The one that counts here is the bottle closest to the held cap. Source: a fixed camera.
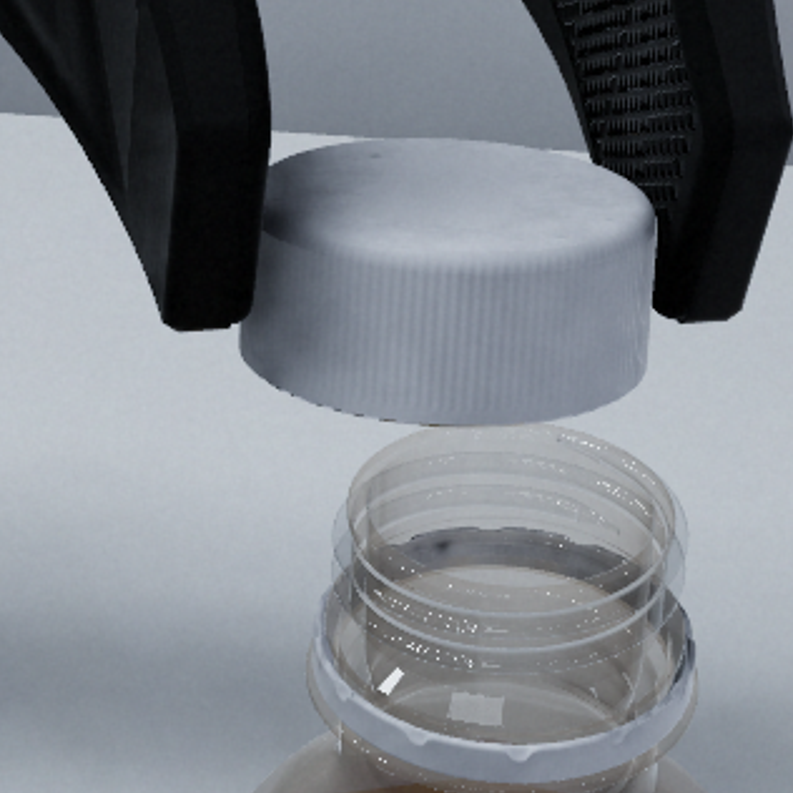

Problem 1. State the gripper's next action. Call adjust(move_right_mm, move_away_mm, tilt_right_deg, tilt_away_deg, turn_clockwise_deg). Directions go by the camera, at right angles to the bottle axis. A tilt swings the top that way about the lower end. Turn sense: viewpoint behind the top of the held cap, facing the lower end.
adjust(5.9, -0.4, 0, -10, 0)
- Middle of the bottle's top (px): [513, 500]
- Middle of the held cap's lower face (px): [441, 353]
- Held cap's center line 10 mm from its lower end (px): [448, 225]
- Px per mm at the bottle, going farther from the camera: 7.1
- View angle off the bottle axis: 58 degrees
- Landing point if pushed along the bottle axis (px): [435, 493]
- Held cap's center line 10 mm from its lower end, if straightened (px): [447, 233]
